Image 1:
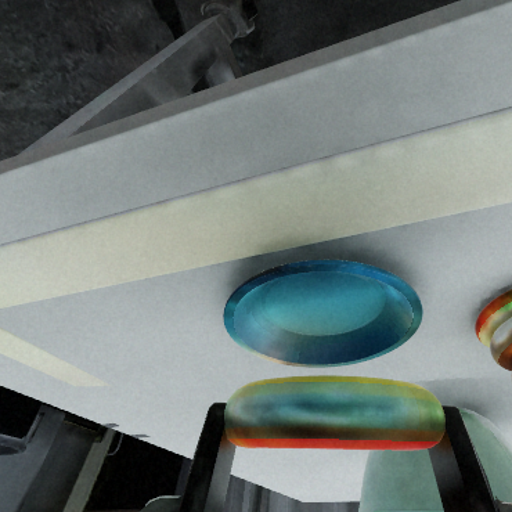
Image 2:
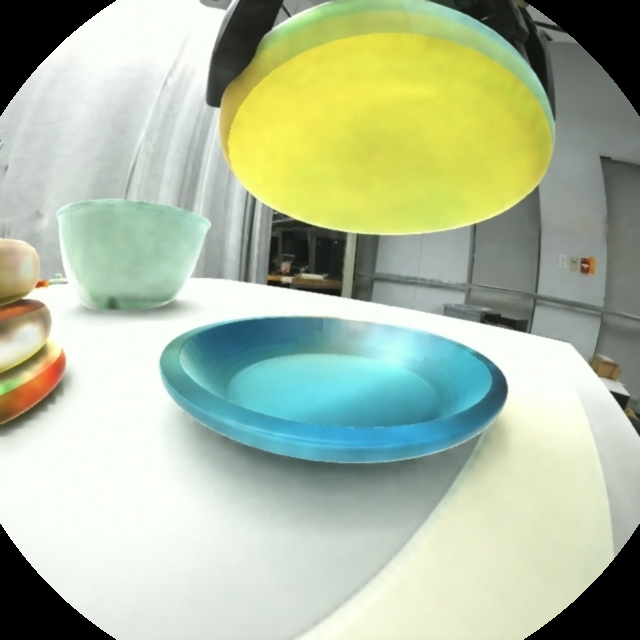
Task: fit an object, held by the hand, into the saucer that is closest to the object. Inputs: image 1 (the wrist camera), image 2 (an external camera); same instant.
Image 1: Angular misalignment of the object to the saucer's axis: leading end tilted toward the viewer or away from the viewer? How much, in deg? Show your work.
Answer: Leading end at [333, 387]
10 mm back along its center line: [333, 417]
If it were straight, that would be at [333, 416]
The difference has a component of 2.2 px away from the viewer
At about 0.91 px/mm, that's 2.2 / 0.91 = 2.4 mm
Its tail end leans asin(2.4 / 10) = 14° that way, so its leading end points toward the viewer
Final answer: 14° toward
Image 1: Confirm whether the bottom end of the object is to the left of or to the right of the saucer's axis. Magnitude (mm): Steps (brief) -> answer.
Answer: Leading end at [333, 387], saucer at [322, 326]
Gap along the axis ≈ 40.0 mm
Pushed straight in, it lands at [331, 299]
Its miss has a component of 9.0 px to the right
Scale that way ≈ 2.07 px/mm
Offset = 9.0 / 2.07 = 4.3 mm
Final answer: 4.3 mm right
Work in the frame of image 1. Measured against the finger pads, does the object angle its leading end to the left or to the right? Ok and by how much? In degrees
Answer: 0°
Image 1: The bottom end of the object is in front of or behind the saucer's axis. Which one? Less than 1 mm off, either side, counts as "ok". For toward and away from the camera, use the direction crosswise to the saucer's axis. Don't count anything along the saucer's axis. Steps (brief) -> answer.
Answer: Image 1: leading end at [333, 387], saucer at [322, 326]
Image 2: leading end at [402, 186], saucer at [343, 345]
Let g be the gap along the axis, d the offset away from image 1's camera, and s the offset to the right in image 1
s ≈ 4.3 mm
In image 1 it looks 22.4 mm out along the axis: 0.85 g + 0.52 d - 0.01 s = 22.4
In image 2 it looks 9.3 mm across the axis (right is positive): -0.57 d - 0.82 s = 9.3
Solving: g = 40.2 mm, d = -22.5 mm
Final answer: In front
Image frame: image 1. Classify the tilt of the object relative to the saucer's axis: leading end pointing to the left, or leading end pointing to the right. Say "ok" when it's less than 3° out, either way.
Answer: ok
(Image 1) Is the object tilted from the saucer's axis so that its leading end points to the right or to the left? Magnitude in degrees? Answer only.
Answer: 1° right
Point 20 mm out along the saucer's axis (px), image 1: [322, 363]
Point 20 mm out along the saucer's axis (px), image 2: [351, 276]
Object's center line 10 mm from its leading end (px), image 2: [396, 150]
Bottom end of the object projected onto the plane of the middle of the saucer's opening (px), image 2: [383, 373]
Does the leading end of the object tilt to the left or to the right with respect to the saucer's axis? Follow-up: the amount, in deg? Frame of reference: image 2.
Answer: 8° right
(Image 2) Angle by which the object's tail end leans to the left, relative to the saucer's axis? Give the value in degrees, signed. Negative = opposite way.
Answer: +8
